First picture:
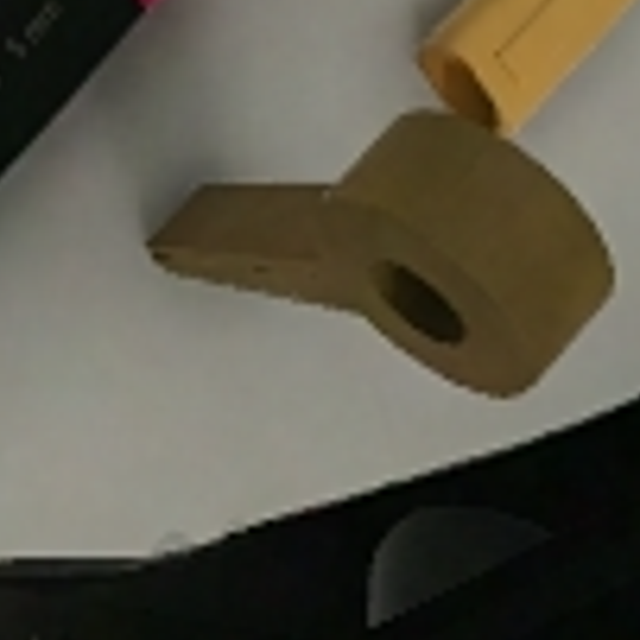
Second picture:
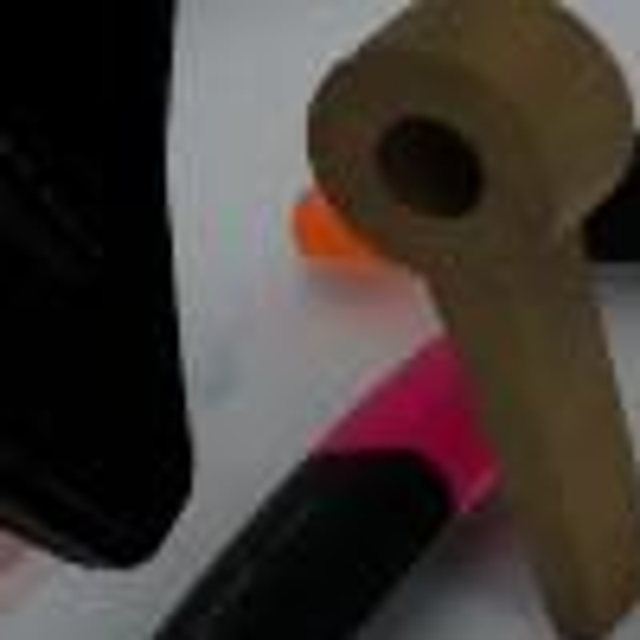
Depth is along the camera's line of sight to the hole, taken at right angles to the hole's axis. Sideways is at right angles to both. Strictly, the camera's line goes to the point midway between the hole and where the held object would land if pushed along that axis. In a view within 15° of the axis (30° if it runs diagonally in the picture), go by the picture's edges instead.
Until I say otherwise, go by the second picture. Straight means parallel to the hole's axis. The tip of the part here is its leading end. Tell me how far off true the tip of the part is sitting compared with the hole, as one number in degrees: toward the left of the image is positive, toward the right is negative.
-7°
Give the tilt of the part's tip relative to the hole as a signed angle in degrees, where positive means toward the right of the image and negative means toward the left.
+7°
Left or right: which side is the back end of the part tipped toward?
Left
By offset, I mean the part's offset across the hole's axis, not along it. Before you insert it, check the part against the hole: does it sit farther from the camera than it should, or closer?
Closer
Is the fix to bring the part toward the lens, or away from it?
Away from the lens, 2.5 mm.
